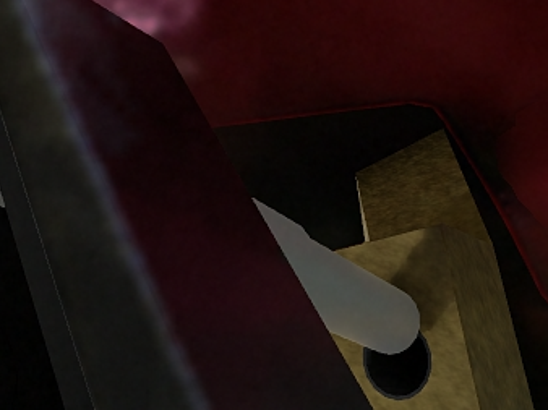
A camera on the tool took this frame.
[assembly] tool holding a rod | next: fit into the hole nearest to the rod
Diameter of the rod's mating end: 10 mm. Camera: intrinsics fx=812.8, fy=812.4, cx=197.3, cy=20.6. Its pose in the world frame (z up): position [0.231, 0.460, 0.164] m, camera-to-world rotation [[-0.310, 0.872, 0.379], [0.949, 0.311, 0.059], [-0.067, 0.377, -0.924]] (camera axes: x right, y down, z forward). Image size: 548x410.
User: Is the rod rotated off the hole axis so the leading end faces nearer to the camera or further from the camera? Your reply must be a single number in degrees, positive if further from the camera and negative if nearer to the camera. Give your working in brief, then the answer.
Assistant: Leading end at (391, 321)
30 mm back along its center line: (300, 276)
If it were straight, that would be at (284, 297)
The difference has a component of 12.0 px nearer to the camera
At about 6.42 px/mm, that's 12.0 / 6.42 = 1.9 mm
Its back end leans asin(1.9 / 30) = 4° that way, so its leading end points further from the camera
=> +4

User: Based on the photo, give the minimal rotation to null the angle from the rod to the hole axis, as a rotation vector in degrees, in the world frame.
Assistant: [0, 4, 5]

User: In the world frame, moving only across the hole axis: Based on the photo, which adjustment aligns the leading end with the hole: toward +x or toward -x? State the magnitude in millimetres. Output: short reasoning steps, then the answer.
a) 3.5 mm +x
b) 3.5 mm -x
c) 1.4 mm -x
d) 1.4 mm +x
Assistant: Move toward the bottom of the picture ≈ 5.3 mm, along [0.74, 0.10, 0.66]
Move further from the camera ≈ -0.7 mm, along [0.55, -0.65, -0.52]
x: 5.3 × 0.74 + -0.7 × 0.55 = 3.5 mm
=> a

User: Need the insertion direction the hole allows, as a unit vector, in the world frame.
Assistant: [0.38, 0.75, -0.54]

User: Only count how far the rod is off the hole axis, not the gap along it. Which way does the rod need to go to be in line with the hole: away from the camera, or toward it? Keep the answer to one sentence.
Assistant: It needs to go toward the camera.

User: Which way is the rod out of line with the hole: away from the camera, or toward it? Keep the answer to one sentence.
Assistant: It is out of line away from the camera.

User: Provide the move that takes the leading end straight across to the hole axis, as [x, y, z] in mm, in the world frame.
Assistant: [3.5, 1.0, 3.9]

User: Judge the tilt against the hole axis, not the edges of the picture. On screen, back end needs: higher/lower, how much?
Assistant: Lower, 6°

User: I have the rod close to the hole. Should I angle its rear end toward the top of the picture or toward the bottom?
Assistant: Bottom

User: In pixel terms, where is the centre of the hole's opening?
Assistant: (396, 358)

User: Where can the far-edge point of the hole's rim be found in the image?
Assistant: (365, 352)

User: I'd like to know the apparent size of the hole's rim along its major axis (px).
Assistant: 73

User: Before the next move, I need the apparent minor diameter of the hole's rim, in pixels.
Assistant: 62

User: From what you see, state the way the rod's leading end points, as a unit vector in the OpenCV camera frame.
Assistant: [0.56, 0.45, 0.69]

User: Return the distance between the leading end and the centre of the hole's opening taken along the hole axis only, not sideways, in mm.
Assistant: 1.2
